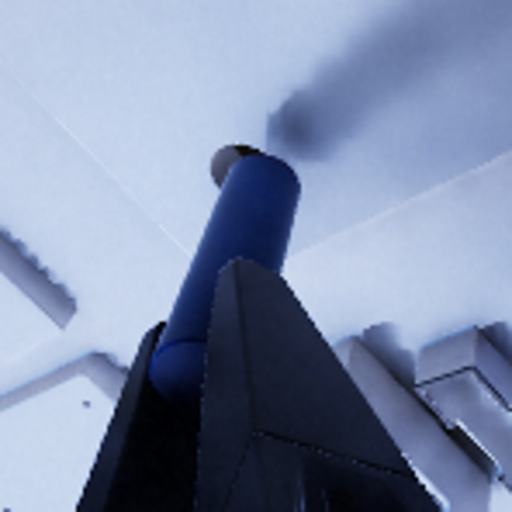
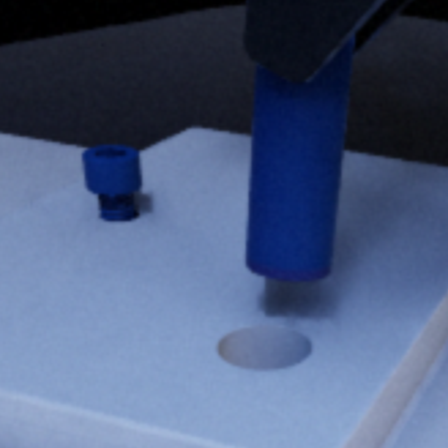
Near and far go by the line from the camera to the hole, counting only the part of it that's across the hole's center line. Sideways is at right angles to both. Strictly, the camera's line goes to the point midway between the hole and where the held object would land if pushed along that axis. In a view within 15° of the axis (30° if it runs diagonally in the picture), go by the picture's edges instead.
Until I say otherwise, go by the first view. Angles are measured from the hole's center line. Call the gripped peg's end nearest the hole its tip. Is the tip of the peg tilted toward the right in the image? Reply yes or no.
no

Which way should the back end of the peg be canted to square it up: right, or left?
It should be canted left.

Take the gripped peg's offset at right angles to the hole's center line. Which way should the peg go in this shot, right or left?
It should go left.

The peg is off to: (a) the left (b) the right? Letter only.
b

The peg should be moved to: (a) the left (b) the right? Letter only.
a

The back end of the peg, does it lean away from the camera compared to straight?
No

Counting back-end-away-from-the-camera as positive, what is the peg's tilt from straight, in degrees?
-7 degrees

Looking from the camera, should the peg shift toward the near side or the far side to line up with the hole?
Far side
